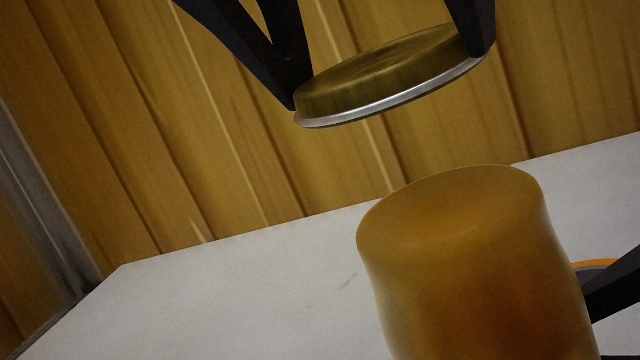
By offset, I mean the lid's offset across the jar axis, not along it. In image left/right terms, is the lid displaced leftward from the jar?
Yes
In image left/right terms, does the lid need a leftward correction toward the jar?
No
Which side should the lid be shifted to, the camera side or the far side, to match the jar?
The camera side, 18 mm.
